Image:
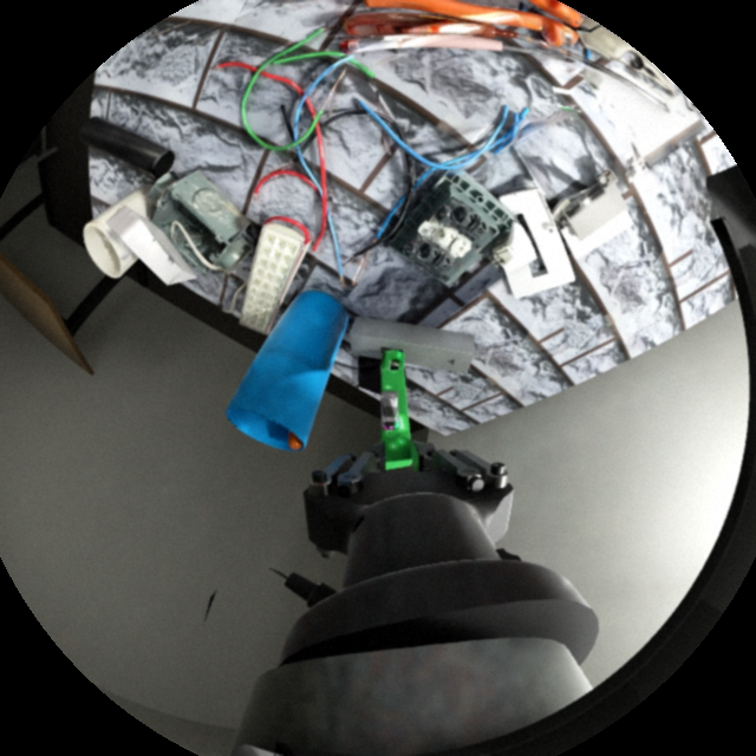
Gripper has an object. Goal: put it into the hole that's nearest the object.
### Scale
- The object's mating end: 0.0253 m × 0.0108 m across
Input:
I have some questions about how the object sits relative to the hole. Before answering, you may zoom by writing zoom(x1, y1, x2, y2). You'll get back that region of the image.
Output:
zoom(330, 300, 450, 420)
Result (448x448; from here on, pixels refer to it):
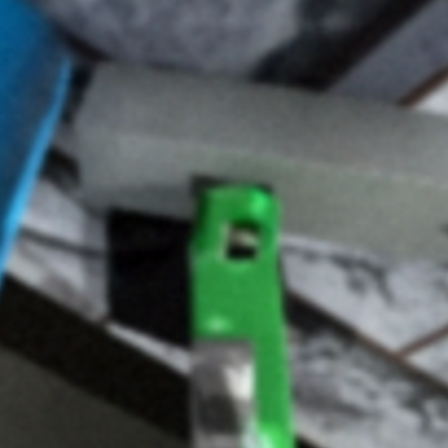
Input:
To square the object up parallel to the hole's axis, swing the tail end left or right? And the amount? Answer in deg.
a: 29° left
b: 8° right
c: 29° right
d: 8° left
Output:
d
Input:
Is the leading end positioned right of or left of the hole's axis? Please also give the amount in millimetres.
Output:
right, 2.2 mm
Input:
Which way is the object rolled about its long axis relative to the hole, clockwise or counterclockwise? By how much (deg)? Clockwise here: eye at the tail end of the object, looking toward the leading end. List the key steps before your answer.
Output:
Across its leading end, its midline runs from x=215, y=197 to x=255, y=198
Matched to the hole, that would run from x=215, y=196 to x=255, y=198
So it's rolled about 2° counterclockwise
Answer: counterclockwise, 2°
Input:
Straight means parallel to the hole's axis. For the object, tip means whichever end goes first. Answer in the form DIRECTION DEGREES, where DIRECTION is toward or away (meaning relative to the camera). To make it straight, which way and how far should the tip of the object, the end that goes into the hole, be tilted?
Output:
toward 16
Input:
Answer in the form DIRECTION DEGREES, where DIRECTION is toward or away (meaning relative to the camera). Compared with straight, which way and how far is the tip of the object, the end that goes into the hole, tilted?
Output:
away 16
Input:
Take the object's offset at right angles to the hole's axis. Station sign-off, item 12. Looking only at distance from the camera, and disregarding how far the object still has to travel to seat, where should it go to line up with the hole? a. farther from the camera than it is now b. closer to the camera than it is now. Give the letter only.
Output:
a
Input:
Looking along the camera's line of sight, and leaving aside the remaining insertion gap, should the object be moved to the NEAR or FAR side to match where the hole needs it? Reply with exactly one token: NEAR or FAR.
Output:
FAR
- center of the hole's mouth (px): x=229, y=191
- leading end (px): x=235, y=197
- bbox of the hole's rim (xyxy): [188, 172, 272, 211]
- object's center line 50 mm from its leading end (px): x=236, y=303
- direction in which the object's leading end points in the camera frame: [0.03, -0.64, 0.77]
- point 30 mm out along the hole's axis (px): x=210, y=267
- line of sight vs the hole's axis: 50°
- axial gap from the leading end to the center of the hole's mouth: 4.5 mm
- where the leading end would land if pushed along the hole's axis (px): x=238, y=186
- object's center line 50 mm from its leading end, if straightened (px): x=201, y=331
